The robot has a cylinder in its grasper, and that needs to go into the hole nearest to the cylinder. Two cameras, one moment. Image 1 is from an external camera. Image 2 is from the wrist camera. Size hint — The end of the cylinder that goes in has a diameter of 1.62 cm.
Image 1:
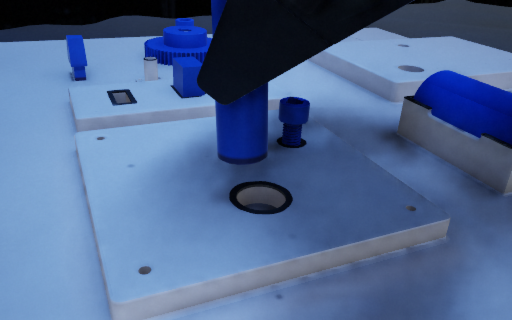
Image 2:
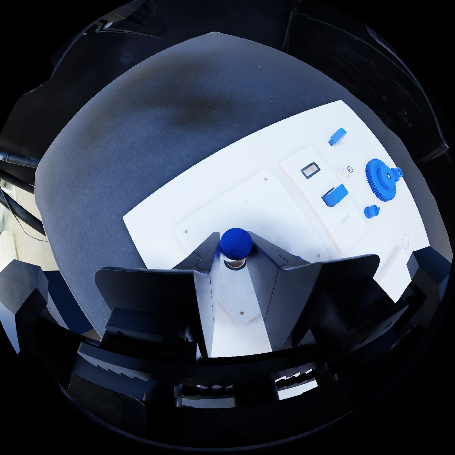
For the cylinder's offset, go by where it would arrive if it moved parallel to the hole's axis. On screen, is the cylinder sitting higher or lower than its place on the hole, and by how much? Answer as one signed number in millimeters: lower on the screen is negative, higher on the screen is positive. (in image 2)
+6.1 mm

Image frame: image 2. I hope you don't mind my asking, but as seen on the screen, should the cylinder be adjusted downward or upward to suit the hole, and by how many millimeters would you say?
Downward, 6.1 mm

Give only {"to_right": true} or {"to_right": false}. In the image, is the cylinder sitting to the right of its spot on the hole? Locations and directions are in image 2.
{"to_right": false}

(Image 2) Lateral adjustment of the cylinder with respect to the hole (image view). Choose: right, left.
Right

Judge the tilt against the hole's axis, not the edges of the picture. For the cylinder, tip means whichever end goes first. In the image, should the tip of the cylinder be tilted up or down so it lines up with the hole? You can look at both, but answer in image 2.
up

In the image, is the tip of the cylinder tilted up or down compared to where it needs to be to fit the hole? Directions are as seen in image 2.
down

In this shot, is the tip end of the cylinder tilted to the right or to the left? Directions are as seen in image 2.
It's tilted to the left.
